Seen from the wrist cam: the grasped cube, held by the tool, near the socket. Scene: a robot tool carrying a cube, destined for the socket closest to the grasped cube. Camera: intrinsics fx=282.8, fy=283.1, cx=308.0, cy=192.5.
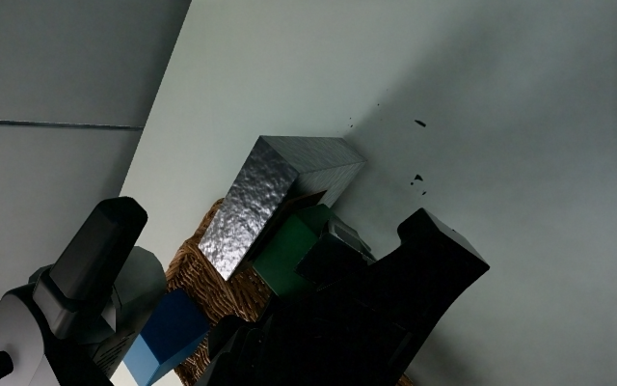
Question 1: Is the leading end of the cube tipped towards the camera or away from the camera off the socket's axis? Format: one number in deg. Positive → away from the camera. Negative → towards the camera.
0

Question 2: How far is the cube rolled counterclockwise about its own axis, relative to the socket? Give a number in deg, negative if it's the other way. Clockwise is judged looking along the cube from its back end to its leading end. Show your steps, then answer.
Across its leading end, its midline runs from [270, 255] to [310, 205]
Matched to the socket, that would run from [272, 253] to [308, 206]
So it's rolled about 7° clockwise
Answer: -7

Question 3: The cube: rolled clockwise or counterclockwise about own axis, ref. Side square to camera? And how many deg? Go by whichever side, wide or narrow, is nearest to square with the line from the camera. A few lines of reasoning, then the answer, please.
Across its leading end, its midline runs from [270, 255] to [310, 205]
Square to the camera, that would run from [263, 256] to [314, 207]
So it's rolled about 28° counterclockwise
Answer: 28° counterclockwise

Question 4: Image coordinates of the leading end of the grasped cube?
[289, 231]

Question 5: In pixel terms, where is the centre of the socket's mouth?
[289, 223]

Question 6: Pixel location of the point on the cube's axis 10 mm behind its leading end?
[299, 241]

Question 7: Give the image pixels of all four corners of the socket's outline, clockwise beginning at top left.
[287, 203], [328, 189], [291, 237], [246, 262]

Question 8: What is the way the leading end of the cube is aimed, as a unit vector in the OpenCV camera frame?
[-0.69, -0.67, 0.26]

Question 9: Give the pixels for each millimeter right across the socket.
1.5

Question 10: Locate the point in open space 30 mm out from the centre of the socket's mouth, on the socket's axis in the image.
[321, 256]

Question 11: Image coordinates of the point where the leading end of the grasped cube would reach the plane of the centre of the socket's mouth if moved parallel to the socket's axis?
[288, 230]

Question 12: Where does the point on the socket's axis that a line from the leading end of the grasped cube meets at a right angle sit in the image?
[290, 225]

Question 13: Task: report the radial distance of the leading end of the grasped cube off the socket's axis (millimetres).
11.2
